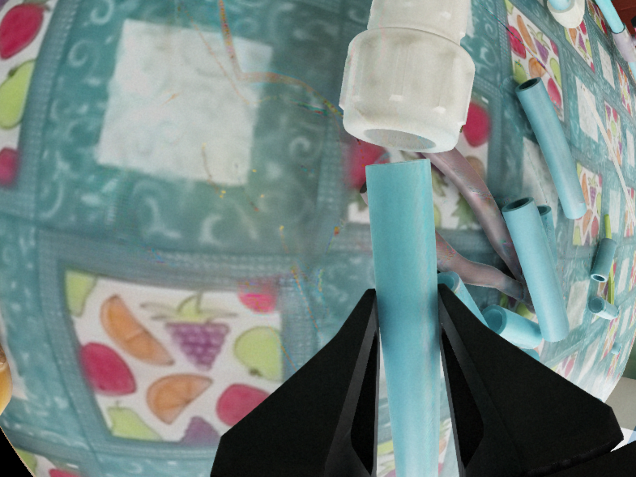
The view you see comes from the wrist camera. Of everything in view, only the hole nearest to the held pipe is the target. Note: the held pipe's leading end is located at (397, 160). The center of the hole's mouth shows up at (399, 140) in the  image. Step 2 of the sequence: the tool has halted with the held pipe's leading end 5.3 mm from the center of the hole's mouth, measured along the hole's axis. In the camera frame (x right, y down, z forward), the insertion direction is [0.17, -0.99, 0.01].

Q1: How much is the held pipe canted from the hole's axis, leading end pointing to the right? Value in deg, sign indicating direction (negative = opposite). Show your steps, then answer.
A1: Leading end at (397, 160)
50 mm back along its center line: (407, 305)
If it were straight, that would be at (371, 310)
The difference has a component of 36.0 px to the right
At about 2.94 px/mm, that's 36.0 / 2.94 = 12.2 mm
Its tail end leans asin(12.2 / 50) = 14° that way, so its leading end points to the left
Final answer: -14
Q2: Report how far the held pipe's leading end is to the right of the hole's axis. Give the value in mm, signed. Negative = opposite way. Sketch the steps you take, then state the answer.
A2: Leading end at (397, 160), hole at (399, 140)
Gap along the axis ≈ 5.3 mm
Pushed straight in, it lands at (400, 144)
Its miss has a component of 1.7 px to the right
Scale that way ≈ 3.19 px/mm
Offset = 1.7 / 3.19 = 0.5 mm
Final answer: 0.5
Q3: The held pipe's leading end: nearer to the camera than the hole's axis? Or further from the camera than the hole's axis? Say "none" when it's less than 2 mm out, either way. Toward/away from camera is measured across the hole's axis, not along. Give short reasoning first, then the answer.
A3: Leading end at (397, 160), hole at (399, 140)
Gap along the axis ≈ 5.3 mm
Pushed straight in, it lands at (400, 144)
Its miss has a component of 4.2 px further from the camera
Scale that way ≈ 0.68 px/mm
Offset = 4.2 / 0.68 = 6.2 mm
Final answer: further
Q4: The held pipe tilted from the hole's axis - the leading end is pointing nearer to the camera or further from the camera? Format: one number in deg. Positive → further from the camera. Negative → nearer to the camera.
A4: -7
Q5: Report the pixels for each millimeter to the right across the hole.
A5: 3.3
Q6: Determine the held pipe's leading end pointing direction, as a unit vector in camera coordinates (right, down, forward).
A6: [-0.08, -0.99, -0.11]
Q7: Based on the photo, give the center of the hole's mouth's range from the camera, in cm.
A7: 9.4 cm
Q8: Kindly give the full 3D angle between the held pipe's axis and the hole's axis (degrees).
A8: 16 deg
